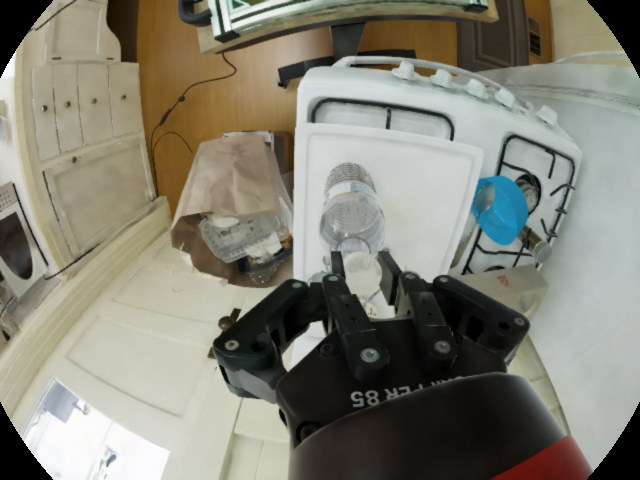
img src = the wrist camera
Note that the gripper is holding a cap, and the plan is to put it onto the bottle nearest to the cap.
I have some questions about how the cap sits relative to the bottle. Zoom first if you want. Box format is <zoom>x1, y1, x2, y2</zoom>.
<zoom>300, 220, 400, 320</zoom>
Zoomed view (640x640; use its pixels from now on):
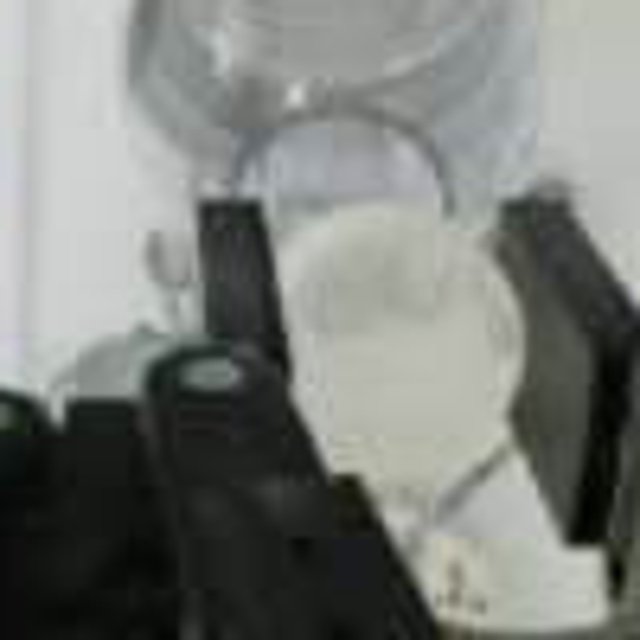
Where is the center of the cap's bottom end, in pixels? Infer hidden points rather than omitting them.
(377, 326)
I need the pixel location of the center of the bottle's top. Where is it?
(342, 256)
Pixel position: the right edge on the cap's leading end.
(501, 313)
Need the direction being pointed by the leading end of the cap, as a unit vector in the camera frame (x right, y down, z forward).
[-0.01, -0.11, 0.99]
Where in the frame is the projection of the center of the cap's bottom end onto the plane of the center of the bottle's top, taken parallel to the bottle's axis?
(370, 233)
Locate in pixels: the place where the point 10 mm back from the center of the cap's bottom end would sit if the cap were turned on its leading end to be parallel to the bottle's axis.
(381, 385)
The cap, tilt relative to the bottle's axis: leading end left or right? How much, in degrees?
8° left
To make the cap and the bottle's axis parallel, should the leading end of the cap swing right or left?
Right
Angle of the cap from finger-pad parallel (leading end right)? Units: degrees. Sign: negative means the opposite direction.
0
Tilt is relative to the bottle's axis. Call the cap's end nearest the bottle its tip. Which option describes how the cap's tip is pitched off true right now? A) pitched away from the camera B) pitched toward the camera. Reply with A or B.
A
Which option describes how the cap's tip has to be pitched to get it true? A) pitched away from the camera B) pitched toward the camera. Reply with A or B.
B
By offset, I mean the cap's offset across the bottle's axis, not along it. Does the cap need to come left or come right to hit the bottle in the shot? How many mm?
Left, 3.5 mm
